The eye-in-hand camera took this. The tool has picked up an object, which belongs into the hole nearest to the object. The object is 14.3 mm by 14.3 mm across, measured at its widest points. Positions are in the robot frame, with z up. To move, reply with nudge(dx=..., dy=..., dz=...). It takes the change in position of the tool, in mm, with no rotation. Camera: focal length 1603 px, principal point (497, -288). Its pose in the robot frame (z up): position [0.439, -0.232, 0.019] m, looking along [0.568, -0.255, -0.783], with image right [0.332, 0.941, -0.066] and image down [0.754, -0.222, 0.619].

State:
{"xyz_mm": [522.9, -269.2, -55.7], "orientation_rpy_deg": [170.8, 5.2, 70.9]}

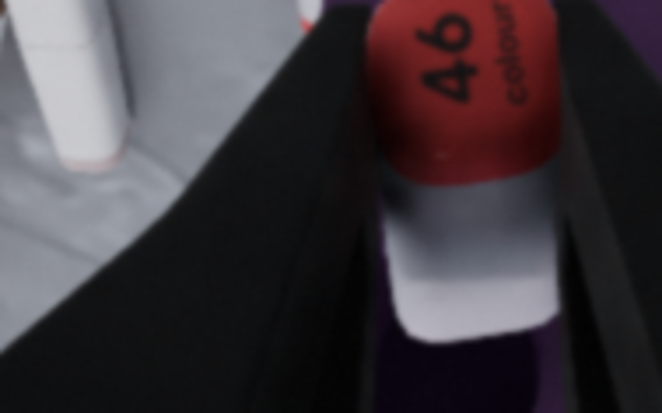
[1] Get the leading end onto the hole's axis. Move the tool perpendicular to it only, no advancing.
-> nudge(dx=0.0, dy=-2.0, dz=2.7)
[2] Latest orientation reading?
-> [170.8, 5.2, 70.9]
